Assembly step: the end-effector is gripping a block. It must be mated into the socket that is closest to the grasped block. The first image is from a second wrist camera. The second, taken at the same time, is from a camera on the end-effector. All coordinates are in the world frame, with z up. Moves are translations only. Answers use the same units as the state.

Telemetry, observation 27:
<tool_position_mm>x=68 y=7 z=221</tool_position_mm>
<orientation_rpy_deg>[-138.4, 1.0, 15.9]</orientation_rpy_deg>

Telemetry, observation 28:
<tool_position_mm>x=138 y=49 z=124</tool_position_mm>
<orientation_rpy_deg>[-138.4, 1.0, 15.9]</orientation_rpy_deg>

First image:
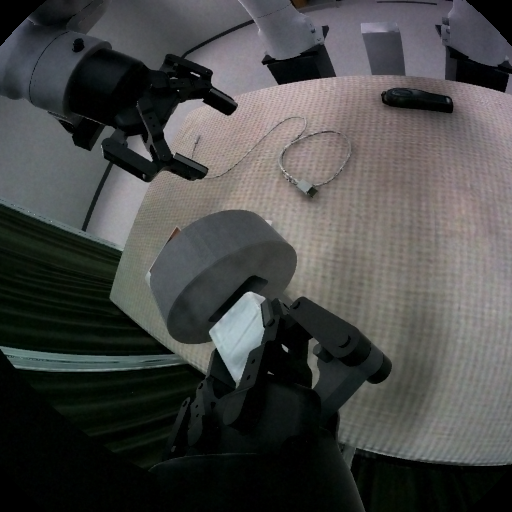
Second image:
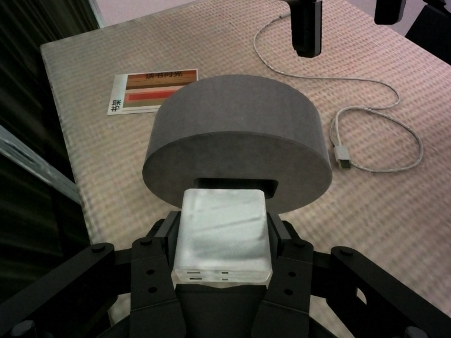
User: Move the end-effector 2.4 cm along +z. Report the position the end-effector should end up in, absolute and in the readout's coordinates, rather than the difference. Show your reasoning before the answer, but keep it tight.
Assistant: Now at x=138 y=49 z=124
Move by x=0 y=0 z=24
x: 138 + 0 = 138
y: 49 + 0 = 49
z: 124 + 24 = 148
=> x=138 y=49 z=148
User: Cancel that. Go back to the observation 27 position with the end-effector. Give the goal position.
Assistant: x=68 y=7 z=221
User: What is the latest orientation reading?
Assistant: [-138.4, 1.0, 15.9]
